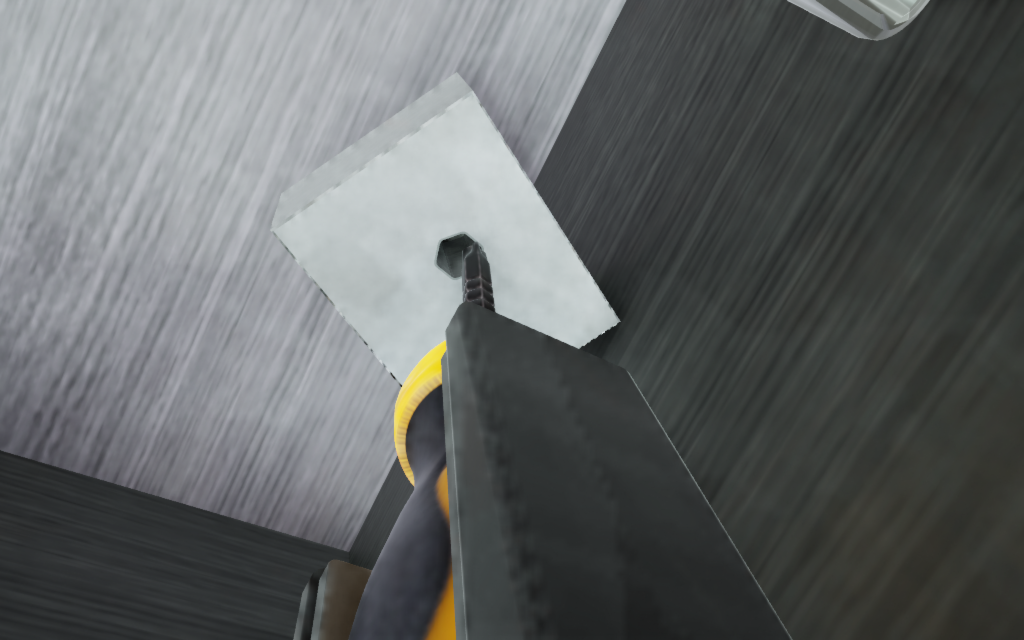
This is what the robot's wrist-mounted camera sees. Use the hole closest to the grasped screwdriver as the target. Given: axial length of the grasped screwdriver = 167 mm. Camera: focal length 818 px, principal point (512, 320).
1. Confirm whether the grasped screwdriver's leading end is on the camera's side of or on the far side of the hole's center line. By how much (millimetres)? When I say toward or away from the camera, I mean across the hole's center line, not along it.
camera's side, 6.1 mm
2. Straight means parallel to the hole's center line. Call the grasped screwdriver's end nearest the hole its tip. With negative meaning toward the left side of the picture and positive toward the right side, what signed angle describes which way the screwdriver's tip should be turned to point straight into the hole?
-5.7°
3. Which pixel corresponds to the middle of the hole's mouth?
(459, 256)
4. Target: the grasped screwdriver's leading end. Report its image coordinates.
(473, 246)
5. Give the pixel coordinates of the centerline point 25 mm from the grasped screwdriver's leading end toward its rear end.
(477, 288)
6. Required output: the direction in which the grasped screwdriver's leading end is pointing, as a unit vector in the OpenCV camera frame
[-0.07, -0.41, 0.91]
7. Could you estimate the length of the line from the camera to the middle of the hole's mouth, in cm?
20.0 cm
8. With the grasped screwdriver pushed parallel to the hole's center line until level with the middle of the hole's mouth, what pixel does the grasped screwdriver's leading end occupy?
(466, 227)
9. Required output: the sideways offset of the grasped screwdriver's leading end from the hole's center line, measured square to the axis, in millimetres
7.3 mm
